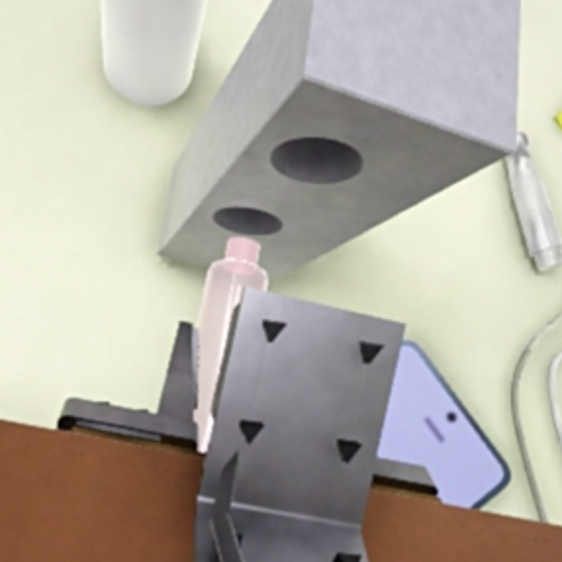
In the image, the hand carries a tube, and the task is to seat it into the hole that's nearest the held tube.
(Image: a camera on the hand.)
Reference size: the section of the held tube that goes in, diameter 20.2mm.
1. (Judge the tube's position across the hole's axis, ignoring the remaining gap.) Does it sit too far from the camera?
Yes.
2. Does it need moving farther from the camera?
No.
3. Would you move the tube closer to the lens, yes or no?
Yes
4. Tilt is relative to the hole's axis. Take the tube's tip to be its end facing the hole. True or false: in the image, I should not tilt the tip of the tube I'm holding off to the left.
False
